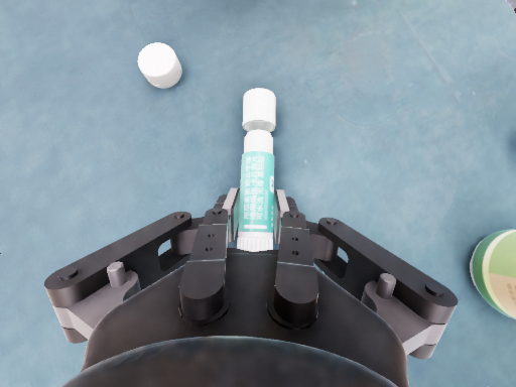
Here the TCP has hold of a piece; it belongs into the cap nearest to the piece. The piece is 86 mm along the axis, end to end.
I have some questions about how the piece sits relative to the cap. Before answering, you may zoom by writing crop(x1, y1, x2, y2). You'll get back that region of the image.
crop(180, 80, 330, 230)
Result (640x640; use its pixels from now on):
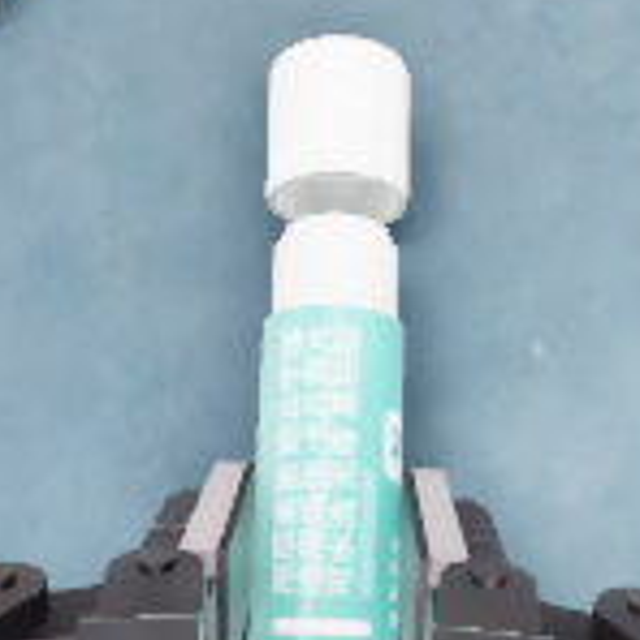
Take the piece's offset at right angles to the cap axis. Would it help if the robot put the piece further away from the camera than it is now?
Yes
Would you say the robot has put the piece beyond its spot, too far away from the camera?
No
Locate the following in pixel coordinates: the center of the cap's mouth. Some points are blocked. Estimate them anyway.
[337, 204]
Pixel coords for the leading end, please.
[336, 237]
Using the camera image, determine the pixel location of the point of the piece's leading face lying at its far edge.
[336, 259]
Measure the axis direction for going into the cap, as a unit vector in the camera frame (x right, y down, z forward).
[0.02, -0.99, 0.14]
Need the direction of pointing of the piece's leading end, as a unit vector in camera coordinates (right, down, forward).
[0.03, -0.98, 0.18]
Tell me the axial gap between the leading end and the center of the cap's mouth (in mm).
7 mm
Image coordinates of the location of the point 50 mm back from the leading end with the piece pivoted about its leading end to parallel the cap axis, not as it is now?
[331, 519]
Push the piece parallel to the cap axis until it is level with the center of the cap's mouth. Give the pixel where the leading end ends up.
[337, 197]
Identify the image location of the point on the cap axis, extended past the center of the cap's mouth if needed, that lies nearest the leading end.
[336, 243]
